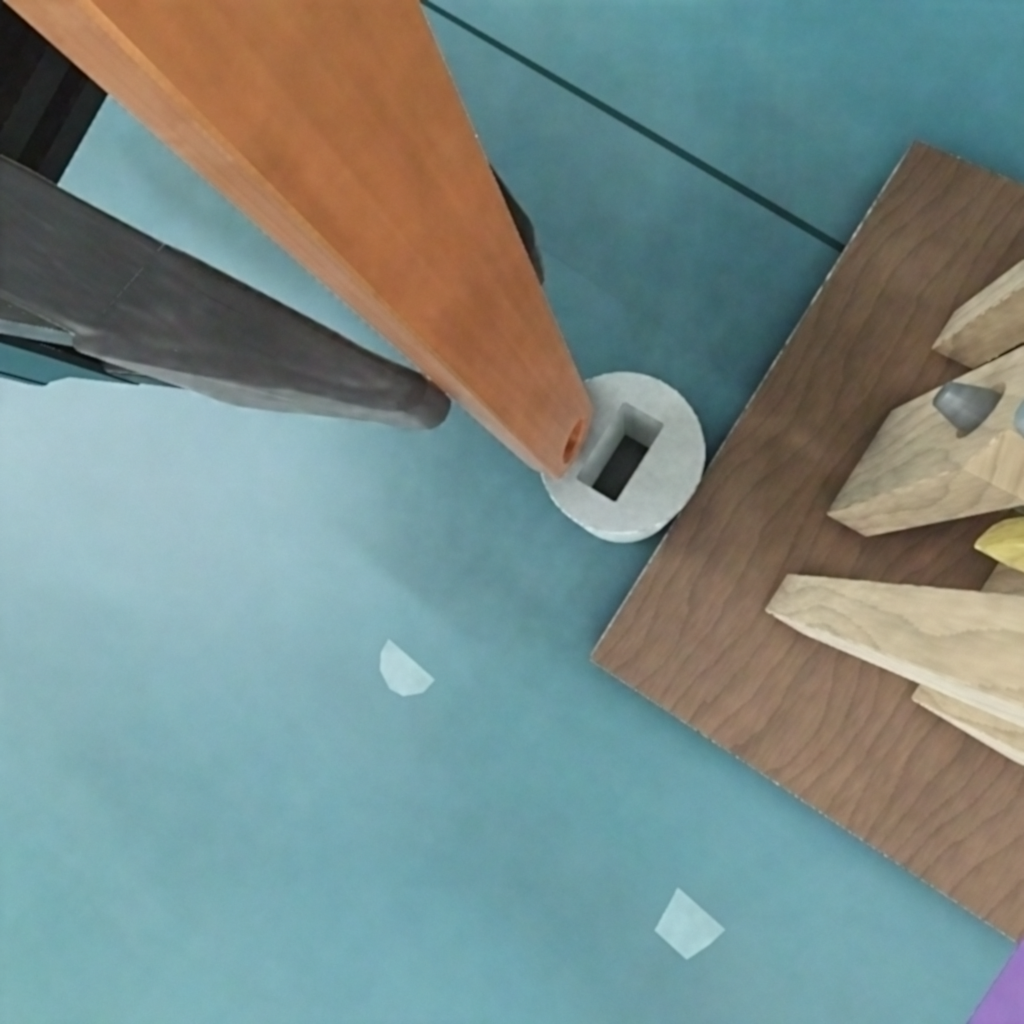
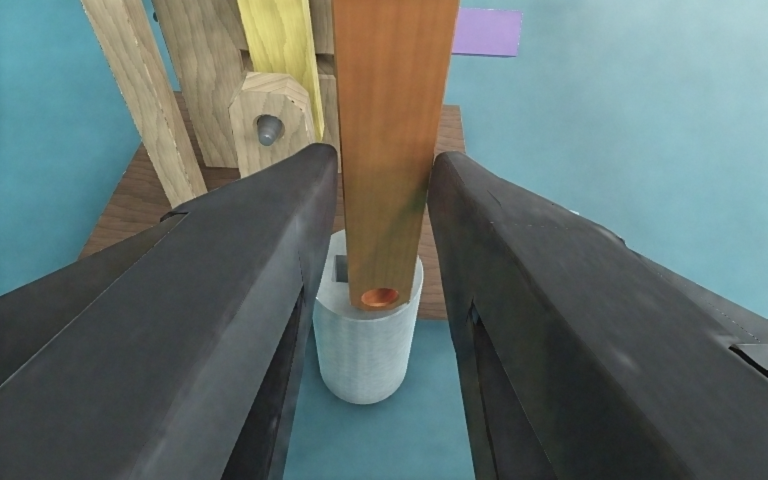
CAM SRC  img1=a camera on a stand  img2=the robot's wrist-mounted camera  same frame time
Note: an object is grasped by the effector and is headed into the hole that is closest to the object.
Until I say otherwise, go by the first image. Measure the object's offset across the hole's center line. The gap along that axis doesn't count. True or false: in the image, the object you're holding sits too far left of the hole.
True
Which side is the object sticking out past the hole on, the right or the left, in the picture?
left
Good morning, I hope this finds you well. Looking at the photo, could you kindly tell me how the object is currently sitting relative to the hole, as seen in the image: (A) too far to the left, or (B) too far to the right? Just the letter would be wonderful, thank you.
A
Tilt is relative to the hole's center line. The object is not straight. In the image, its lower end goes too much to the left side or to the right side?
right
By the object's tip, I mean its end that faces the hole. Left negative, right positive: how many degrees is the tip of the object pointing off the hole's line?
4°
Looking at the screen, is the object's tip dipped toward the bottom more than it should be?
Yes
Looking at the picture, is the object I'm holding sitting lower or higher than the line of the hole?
higher
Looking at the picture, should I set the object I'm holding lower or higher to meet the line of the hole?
lower
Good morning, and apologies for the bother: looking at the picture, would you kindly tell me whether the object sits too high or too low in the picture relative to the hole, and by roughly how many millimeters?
Too high, by 2 mm
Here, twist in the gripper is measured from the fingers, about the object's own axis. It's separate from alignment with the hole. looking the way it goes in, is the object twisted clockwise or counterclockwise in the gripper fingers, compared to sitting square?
counterclockwise
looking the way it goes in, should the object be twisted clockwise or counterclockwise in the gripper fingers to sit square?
clockwise
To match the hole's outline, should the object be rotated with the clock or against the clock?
with
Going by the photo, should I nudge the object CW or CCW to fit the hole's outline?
Nudge it 7° CW.
